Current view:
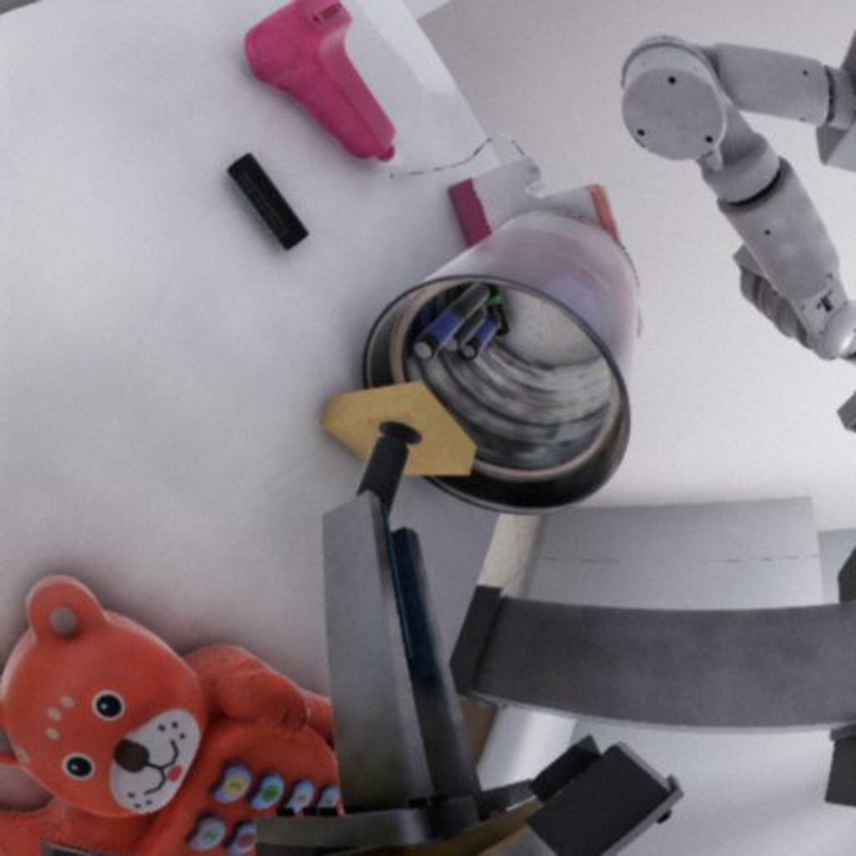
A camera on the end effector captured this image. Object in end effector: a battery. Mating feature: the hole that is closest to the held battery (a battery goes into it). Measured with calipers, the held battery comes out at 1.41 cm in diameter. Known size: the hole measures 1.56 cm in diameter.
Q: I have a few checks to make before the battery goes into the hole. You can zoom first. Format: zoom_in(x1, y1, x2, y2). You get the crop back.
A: zoom_in(290, 370, 460, 540)
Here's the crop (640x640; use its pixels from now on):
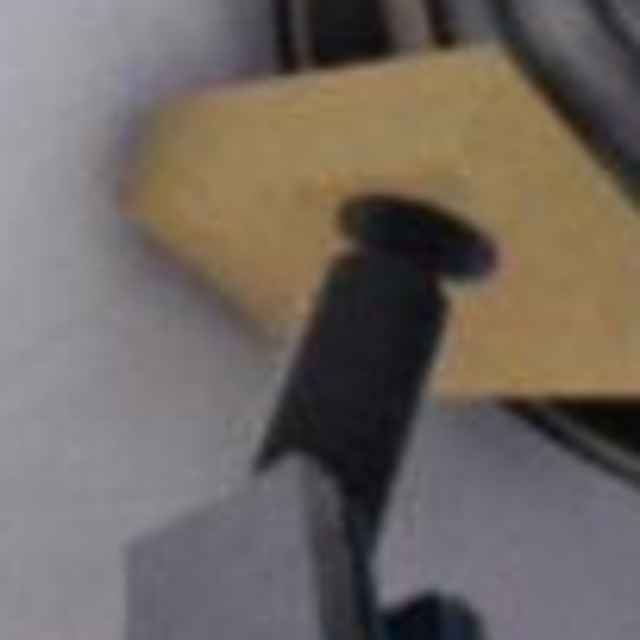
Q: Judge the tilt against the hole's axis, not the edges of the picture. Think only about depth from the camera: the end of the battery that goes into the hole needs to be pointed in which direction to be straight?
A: Toward the camera
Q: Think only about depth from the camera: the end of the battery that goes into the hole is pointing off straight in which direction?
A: Away from the camera
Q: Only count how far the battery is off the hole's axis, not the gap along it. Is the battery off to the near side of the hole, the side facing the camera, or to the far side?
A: near
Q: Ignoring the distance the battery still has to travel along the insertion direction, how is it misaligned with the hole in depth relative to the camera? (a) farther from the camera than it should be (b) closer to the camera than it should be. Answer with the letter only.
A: b
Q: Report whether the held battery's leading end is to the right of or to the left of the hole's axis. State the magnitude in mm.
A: left, 1 mm
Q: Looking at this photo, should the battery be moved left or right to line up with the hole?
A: It should be moved right.
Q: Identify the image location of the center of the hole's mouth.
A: (416, 240)
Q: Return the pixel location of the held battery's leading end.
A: (388, 279)
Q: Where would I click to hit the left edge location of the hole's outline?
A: (349, 217)
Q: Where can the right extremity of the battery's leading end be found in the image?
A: (450, 300)
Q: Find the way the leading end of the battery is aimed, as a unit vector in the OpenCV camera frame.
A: [0.23, -0.77, 0.59]
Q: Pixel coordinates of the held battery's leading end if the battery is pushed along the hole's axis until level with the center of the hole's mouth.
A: (414, 206)
